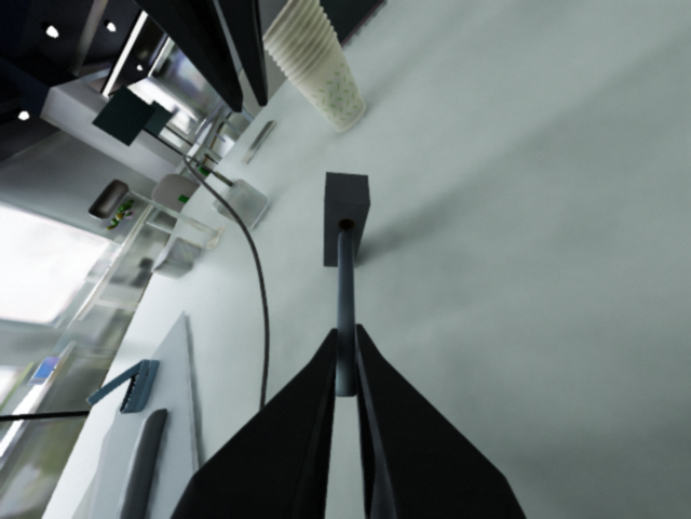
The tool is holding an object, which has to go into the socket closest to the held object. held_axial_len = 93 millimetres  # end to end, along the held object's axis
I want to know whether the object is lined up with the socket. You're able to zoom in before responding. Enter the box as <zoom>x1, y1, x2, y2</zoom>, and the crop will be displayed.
<zoom>300, 170, 410, 280</zoom>
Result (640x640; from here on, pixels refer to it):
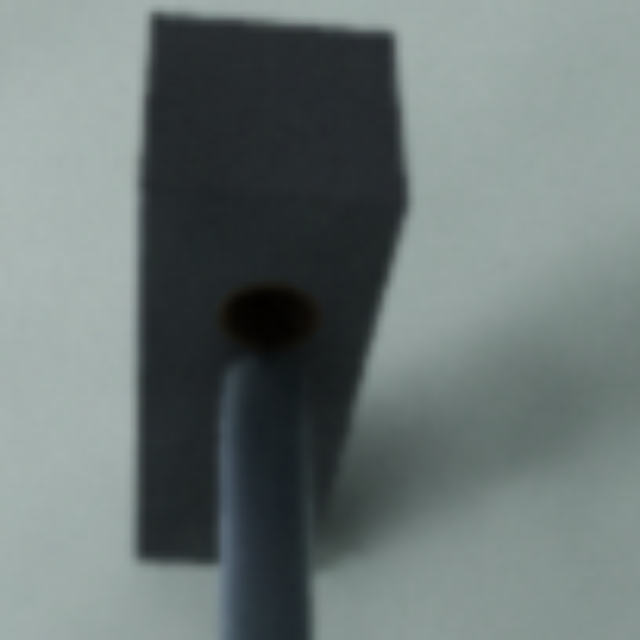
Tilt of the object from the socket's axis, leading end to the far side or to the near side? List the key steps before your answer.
If it were straight, the object would be seen about 52° from end-on
It's seen about 49° from end-on
Its rear end leans 52 - 49 = 3° to the near side, so its leading end points to the far side
=> far side
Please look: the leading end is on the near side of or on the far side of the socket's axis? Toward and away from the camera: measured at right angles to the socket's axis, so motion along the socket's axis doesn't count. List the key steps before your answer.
Leading end at (265, 376), socket at (268, 317)
Gap along the axis ≈ 1.7 mm
Pushed straight in, it lands at (265, 364)
Its miss has a component of 46.9 px to the far side
Scale that way ≈ 5.55 px/mm
Offset = 46.9 / 5.55 = 8.5 mm
=> far side
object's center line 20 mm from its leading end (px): (265, 516)
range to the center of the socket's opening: 14.0 cm
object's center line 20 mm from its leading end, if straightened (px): (266, 521)
